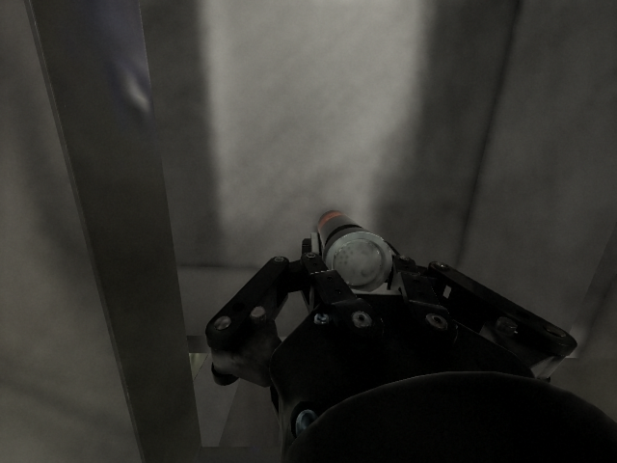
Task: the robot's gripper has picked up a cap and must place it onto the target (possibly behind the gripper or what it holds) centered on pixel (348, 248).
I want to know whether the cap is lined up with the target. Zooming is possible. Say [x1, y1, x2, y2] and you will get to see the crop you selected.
[290, 180, 410, 300]
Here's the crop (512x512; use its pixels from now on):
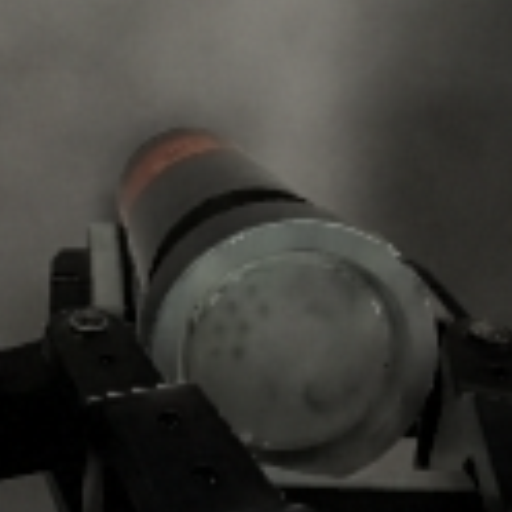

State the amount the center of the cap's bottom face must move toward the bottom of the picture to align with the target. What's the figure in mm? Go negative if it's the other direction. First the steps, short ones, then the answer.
Leading end at [271, 328], target at [251, 289]
Gap along the axis ≈ 33.6 mm
Pushed straight on, it lands at [230, 263]
Its miss has a component of 26.9 px toward the top of the picture
Scale that way ≈ 4.97 px/mm
Offset = 26.9 / 4.97 = 5.4 mm
Answer: +5.4

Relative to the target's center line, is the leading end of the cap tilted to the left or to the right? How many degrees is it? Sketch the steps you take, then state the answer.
Leading end at [271, 328]
10 mm back along its center line: [288, 355]
If it were straight, that would be at [288, 355]
The difference has a component of 0.0 px to the left
At about 7.02 px/mm, that's 0.0 / 7.02 = 0.0 mm
Its back end leans asin(0.0 / 10) = 0° that way
Answer: 0°

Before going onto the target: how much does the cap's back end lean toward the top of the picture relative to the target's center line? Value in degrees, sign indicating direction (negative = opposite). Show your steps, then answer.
Leading end at [271, 328]
10 mm back along its center line: [288, 355]
If it were straight, that would be at [288, 355]
The difference has a component of 0.0 px toward the top of the picture
At about 6.57 px/mm, that's 0.0 / 6.57 = 0.0 mm
Its back end leans asin(0.0 / 10) = 0° that way
Answer: 0
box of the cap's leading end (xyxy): [140, 201, 403, 446]
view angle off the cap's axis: 25°
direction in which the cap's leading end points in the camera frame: [-0.02, -0.25, 0.97]
